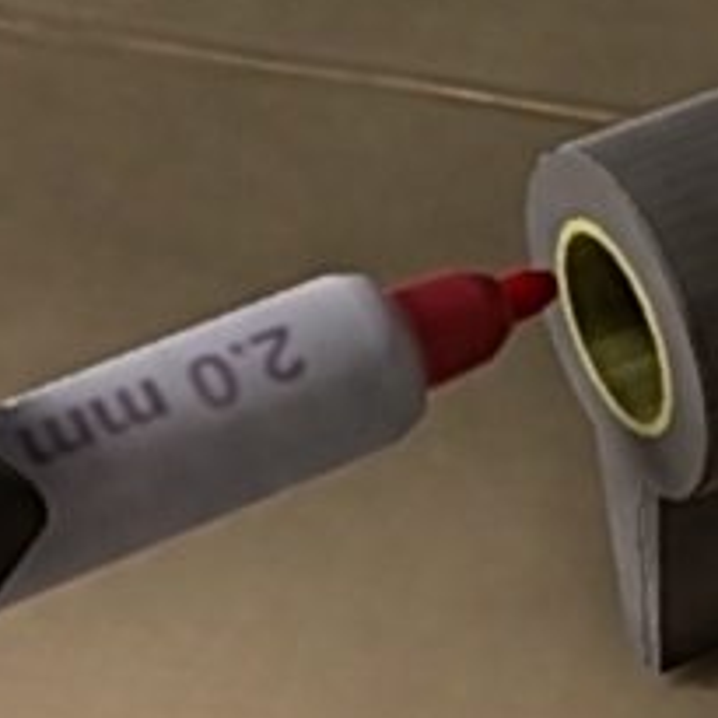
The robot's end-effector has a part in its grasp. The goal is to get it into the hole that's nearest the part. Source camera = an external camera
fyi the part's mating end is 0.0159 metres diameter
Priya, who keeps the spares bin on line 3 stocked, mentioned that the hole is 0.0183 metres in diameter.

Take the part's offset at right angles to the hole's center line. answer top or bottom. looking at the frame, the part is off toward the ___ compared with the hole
top
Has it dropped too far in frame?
No
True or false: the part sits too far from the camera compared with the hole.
True
